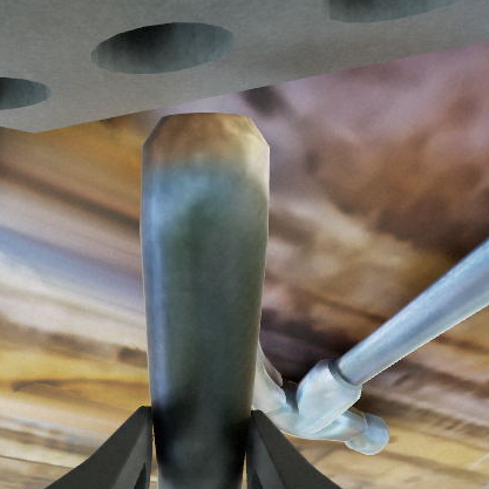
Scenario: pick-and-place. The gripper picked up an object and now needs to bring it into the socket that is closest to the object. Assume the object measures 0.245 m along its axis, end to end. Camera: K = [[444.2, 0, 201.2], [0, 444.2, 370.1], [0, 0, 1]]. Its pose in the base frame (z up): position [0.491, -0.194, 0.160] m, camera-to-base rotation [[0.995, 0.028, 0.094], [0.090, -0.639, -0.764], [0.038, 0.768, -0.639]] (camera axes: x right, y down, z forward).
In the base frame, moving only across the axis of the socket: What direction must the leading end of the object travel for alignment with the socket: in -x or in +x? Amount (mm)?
-x, 7.3 mm
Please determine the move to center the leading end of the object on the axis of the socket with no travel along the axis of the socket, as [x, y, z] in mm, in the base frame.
[-7.3, 0.0, 2.0]
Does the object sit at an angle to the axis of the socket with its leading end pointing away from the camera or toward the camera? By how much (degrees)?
toward, 3.0°
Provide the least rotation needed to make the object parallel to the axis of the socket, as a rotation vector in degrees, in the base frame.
[-3, 3, 5]
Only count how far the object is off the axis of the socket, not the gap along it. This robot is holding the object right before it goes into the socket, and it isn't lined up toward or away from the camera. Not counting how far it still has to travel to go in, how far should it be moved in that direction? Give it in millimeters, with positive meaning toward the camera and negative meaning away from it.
+2.2 mm
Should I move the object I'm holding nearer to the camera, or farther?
I should move it nearer.
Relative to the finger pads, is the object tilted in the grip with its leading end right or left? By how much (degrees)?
left, 1.2°
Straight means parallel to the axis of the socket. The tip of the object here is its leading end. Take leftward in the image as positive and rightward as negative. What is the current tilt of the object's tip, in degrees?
-5.7°
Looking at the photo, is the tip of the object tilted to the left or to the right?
To the right.
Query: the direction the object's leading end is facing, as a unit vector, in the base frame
[-0.05, 0.88, -0.48]
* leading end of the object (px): (205, 119)
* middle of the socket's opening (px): (162, 51)
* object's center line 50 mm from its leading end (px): (201, 352)
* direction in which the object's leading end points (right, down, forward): [0.01, -0.93, -0.37]
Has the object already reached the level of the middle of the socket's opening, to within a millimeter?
no
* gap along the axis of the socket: 11.7 mm
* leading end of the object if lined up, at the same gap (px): (169, 120)
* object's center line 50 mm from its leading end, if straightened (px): (222, 354)
